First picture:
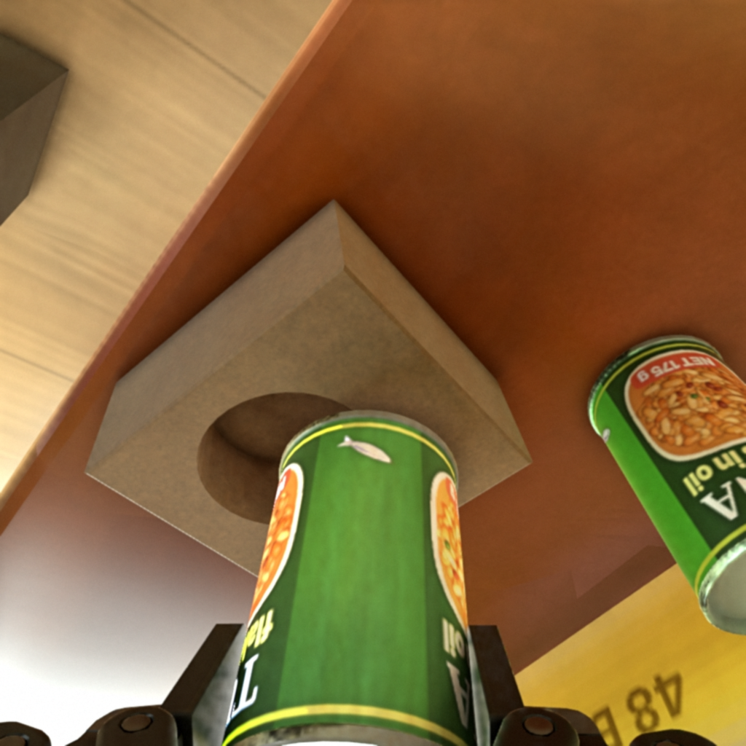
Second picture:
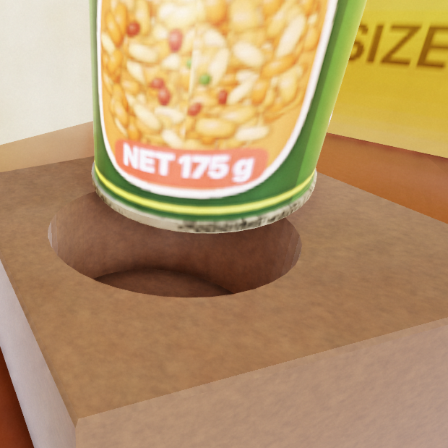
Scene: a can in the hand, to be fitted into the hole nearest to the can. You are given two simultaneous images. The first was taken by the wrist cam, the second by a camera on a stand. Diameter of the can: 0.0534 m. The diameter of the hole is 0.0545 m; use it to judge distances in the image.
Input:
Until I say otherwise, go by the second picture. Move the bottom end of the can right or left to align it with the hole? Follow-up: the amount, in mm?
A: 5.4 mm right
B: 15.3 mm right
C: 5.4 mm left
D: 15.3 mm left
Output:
C

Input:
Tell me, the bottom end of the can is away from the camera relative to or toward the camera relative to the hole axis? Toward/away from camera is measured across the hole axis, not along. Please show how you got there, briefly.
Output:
The second picture: leading end at (195, 173), hole at (165, 227)
The first picture: leading end at (368, 477), hole at (289, 464)
Let g be the gap along the axis, d the offset away from the second picture's camera, and s the offset to the right in the second picture
s ≈ 5.4 mm
In the second picture it looks 14.6 mm out along the axis: 0.89 g + 0.46 d - 0.01 s = 14.6
In the first picture it looks 23.6 mm across the axis (right is positive): 0.99 d + 0.16 s = 23.6
Solving: g = 4.6 mm, d = 23.0 mm
Answer: away

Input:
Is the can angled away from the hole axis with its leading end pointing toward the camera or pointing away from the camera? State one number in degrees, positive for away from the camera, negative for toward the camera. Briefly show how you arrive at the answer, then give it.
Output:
Leading end at (195, 173)
30 mm back along its center line: (209, 53)
If it were straight, that would be at (210, 48)
The difference has a component of 3.0 px toward the camera
At about 0.67 px/mm, that's 3.0 / 0.67 = 4.5 mm
Its back end leans asin(4.5 / 30) = 9° that way, so its leading end points away from the camera
Answer: 9
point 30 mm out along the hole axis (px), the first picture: (290, 543)
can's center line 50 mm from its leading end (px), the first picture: (358, 627)
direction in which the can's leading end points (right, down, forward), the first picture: [0.04, -0.59, 0.81]
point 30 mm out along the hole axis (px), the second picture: (178, 92)
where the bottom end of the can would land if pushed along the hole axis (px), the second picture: (193, 189)
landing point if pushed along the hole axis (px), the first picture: (367, 466)

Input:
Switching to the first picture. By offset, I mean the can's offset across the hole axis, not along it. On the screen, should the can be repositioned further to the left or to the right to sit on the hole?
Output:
It should be repositioned further to the left.

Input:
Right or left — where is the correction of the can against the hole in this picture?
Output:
Left
